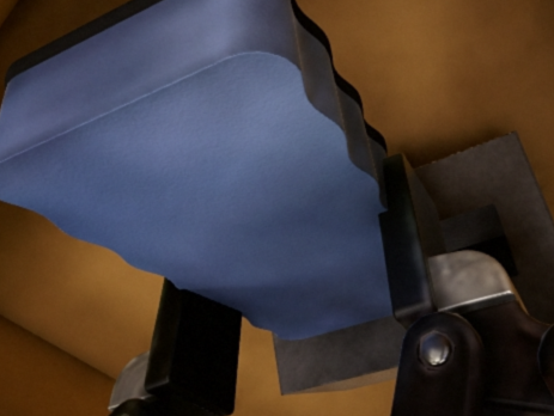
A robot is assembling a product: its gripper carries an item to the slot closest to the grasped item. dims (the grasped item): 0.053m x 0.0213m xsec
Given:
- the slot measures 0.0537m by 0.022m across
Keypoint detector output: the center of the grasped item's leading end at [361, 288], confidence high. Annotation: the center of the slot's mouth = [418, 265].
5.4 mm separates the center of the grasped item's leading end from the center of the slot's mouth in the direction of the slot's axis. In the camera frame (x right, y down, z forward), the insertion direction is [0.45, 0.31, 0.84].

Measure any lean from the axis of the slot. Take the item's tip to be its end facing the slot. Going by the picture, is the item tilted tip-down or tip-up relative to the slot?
tip-down

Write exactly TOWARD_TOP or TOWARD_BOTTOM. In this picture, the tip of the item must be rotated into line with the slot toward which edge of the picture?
TOWARD_TOP

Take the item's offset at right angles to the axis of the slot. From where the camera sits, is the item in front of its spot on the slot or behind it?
behind

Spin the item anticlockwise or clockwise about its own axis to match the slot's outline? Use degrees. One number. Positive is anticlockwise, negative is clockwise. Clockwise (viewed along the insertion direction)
-1

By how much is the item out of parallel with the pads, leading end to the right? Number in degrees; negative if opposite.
-5

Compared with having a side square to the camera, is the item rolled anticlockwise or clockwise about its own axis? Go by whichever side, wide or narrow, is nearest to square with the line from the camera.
Clockwise
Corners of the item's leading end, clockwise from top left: [289, 277], [426, 234], [445, 301], [297, 341]
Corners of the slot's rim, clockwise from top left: [332, 257], [494, 202], [520, 274], [346, 323]
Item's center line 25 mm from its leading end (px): [329, 259]
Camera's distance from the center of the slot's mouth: 16.1 cm
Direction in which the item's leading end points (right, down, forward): [0.40, 0.46, 0.79]
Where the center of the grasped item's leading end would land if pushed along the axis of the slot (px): [367, 290]
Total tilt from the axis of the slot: 10°
